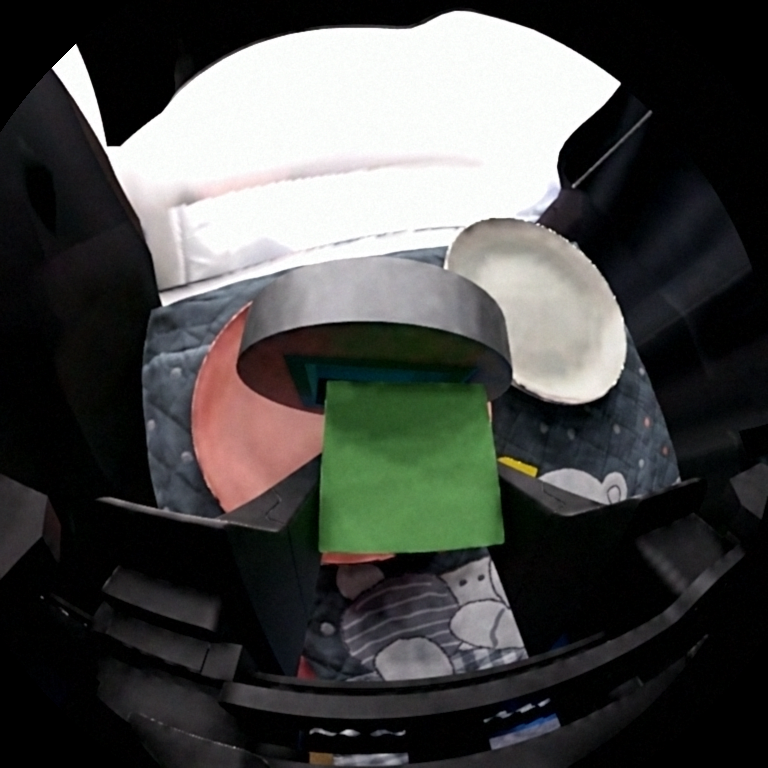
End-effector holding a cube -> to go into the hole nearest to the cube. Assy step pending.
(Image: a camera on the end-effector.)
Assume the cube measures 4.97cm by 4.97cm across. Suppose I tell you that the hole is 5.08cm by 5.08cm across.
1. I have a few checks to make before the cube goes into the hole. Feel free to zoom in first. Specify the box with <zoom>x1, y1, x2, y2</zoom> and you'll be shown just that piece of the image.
<zoom>230, 200, 610, 580</zoom>
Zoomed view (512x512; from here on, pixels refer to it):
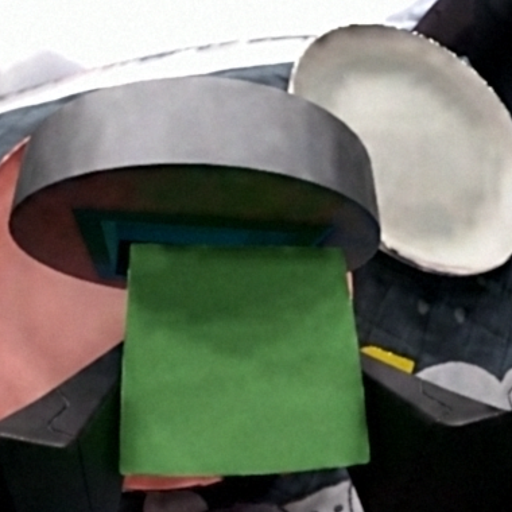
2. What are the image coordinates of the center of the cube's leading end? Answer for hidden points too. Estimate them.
(228, 287)
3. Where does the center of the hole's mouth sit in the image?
(194, 258)
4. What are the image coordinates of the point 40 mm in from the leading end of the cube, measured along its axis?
(232, 433)
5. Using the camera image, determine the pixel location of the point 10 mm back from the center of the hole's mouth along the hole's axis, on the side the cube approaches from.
(193, 290)
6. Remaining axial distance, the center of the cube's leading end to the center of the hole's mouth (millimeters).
10 mm
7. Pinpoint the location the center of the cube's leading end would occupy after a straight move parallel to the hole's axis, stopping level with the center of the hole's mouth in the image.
(228, 252)
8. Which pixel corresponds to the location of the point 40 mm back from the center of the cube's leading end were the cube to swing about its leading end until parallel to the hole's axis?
(225, 433)
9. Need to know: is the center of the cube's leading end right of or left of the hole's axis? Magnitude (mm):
Right, 10 mm
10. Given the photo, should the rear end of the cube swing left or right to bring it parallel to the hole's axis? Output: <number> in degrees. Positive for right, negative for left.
-2.1
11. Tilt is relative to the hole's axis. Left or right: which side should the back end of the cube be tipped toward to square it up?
Left
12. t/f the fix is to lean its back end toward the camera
false
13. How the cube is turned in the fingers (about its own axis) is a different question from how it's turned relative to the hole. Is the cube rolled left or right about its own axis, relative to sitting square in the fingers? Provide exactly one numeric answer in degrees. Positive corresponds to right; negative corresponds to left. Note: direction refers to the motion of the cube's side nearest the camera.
0.4
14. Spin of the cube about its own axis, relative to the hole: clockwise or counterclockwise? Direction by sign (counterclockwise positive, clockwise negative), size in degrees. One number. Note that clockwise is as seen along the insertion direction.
3.5
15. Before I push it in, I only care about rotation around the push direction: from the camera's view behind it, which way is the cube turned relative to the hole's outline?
Counterclockwise
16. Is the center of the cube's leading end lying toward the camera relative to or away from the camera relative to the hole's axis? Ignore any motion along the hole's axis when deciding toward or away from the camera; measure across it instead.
Toward
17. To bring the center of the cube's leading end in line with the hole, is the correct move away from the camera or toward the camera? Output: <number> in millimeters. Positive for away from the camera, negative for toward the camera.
6
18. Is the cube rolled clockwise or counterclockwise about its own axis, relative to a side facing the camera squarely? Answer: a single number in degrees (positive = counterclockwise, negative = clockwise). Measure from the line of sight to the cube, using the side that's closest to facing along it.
-7.6
